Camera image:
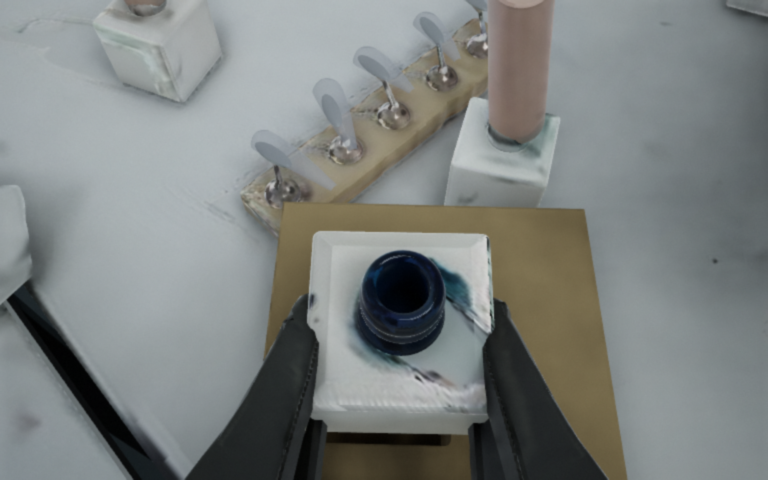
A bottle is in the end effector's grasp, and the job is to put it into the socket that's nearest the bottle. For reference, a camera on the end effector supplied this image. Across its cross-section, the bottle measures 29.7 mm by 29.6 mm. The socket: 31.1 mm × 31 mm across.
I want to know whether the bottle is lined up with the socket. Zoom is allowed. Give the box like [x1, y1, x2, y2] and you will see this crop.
[140, 60, 560, 480]
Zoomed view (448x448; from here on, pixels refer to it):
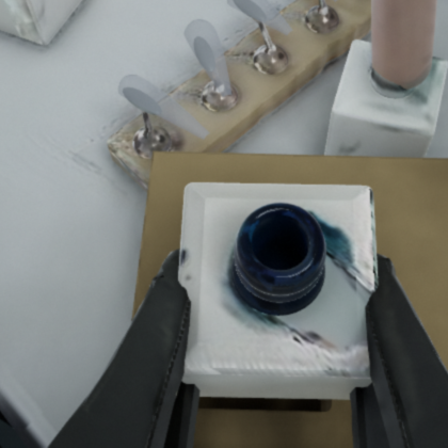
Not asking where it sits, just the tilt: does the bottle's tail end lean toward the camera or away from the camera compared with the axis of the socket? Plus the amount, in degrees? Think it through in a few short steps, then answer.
If it were straight, the bottle would be seen about 20° from end-on
It's seen about 14° from end-on
Its tail end leans 20 - 14 = 6° toward the camera, so its leading end points away from the camera
=> toward, 6°
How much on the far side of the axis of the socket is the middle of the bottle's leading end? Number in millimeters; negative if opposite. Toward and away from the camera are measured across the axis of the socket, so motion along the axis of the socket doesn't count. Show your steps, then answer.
Leading end at (274, 315), socket at (257, 335)
Gap along the axis ≈ 21.6 mm
Pushed straight in, it lands at (271, 350)
Its miss has a component of 14.2 px toward the camera
Scale that way ≈ 4.57 px/mm
Offset = 14.2 / 4.57 = 3.1 mm
=> -3.1
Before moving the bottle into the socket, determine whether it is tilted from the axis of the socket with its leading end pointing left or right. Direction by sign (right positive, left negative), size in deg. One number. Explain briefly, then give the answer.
Leading end at (274, 315)
30 mm back along its center line: (278, 266)
If it were straight, that would be at (280, 245)
The difference has a component of 0.7 px left
At about 6.87 px/mm, that's 0.7 / 6.87 = 0.1 mm
Its tail end leans asin(0.1 / 30) = 0° that way
=> 0
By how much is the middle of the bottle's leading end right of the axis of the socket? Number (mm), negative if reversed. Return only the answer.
3.3
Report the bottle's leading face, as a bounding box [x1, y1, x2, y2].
[189, 239, 358, 400]
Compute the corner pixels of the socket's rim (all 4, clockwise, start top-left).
(190, 267), (327, 271), (331, 411), (178, 407)
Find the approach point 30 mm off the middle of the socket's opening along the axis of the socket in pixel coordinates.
(258, 281)
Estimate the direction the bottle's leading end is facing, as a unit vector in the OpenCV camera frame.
[0.00, 0.40, 0.91]
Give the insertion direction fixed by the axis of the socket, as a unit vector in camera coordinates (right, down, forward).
[-0.01, 0.50, 0.86]
